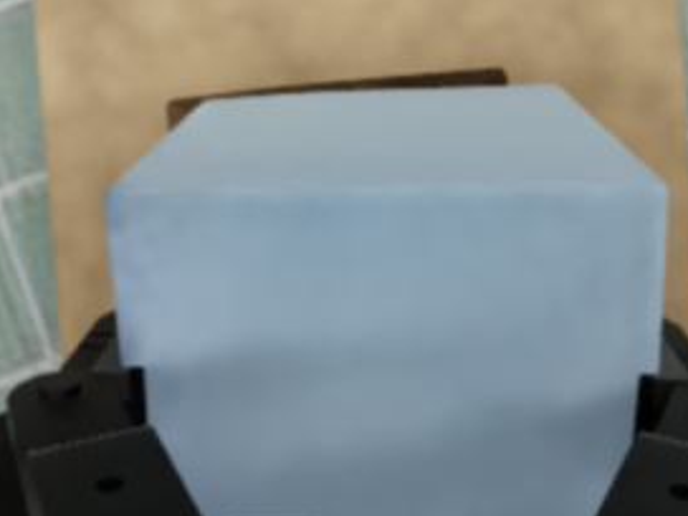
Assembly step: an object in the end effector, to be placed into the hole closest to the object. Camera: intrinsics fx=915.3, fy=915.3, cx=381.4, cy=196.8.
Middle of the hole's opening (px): (350, 257)
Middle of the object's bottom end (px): (384, 264)
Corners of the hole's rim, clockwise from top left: (165, 94), (506, 67), (534, 419), (193, 445)
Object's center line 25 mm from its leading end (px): (385, 311)
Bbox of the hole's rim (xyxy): [165, 67, 534, 445]
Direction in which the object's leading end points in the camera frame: [0.00, -0.27, 0.96]
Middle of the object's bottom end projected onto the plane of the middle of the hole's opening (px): (385, 259)

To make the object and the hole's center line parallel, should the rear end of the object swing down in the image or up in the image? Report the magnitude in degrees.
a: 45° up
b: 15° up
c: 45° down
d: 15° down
b

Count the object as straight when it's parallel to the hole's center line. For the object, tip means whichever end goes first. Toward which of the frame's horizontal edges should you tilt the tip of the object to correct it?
Toward the bottom edge

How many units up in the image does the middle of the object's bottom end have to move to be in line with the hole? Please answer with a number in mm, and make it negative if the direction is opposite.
0.4

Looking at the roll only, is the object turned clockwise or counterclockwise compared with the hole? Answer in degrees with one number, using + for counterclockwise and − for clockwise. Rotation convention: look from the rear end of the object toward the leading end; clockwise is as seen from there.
-3

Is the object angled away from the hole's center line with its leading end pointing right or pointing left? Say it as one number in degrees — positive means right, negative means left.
-1
